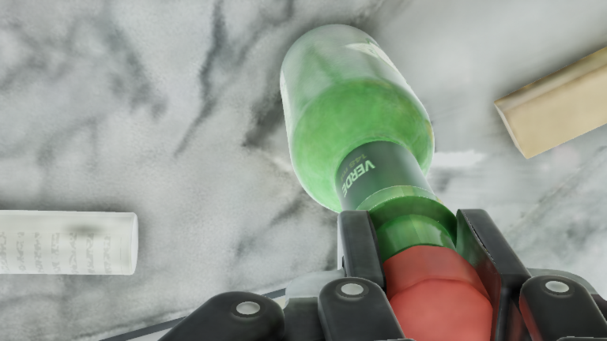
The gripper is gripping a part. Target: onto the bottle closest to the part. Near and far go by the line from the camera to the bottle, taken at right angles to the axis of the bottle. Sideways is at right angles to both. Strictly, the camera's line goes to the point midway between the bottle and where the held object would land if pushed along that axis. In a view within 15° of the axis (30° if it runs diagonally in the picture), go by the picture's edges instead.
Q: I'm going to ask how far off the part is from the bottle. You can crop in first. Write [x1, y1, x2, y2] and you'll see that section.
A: [300, 151, 490, 341]
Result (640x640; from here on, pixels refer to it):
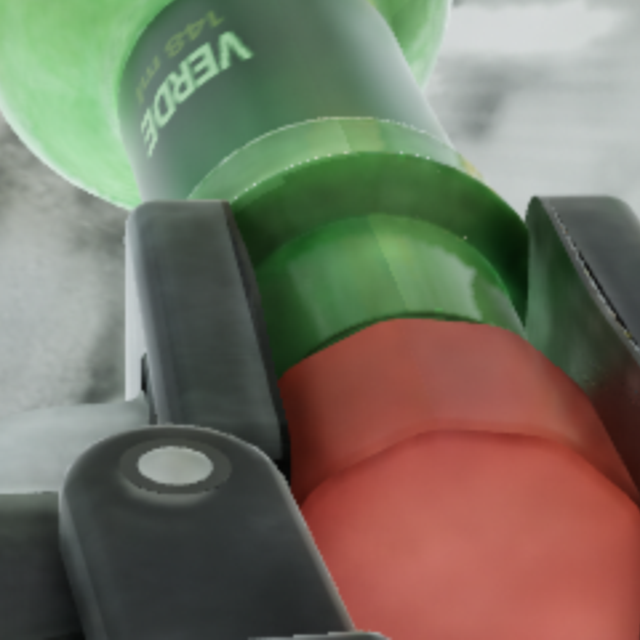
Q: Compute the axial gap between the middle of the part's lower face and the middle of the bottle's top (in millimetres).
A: 3.4
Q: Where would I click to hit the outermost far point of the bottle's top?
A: [454, 568]
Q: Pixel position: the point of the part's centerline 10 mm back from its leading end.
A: [448, 563]
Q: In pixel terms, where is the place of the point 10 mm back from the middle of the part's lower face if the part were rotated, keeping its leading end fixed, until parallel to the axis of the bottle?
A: [454, 573]
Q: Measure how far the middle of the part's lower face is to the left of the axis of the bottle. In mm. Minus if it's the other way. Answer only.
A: 0.1
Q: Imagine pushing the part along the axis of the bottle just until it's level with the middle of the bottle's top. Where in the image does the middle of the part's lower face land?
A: [405, 452]
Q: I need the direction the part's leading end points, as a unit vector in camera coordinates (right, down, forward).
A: [-0.03, -0.33, 0.94]
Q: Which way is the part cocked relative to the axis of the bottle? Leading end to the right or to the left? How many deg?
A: 0.6° right
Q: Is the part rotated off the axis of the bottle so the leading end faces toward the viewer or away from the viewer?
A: away
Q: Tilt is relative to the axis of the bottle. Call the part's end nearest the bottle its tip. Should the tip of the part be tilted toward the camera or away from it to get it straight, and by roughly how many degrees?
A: Toward the camera, 4.5°
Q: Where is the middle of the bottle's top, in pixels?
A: [406, 449]
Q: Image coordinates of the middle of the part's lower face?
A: [416, 481]
